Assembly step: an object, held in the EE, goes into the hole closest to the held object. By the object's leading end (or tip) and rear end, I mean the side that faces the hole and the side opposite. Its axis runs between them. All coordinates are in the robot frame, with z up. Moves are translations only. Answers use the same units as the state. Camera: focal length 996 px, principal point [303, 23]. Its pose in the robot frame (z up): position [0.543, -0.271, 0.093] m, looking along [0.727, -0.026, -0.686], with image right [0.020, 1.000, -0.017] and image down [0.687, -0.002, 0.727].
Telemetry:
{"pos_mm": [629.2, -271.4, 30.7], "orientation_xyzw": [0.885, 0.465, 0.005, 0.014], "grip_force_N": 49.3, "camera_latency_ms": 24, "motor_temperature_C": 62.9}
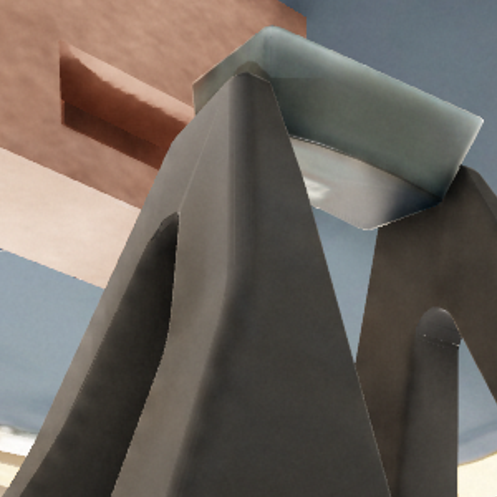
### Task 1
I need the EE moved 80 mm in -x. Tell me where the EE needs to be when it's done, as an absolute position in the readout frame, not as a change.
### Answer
[549.2, -271.4, 30.7]
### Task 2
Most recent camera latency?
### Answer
24 ms
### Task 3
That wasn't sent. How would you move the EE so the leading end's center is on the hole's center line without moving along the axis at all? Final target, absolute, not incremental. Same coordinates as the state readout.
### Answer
[625.2, -275.9, 15.2]
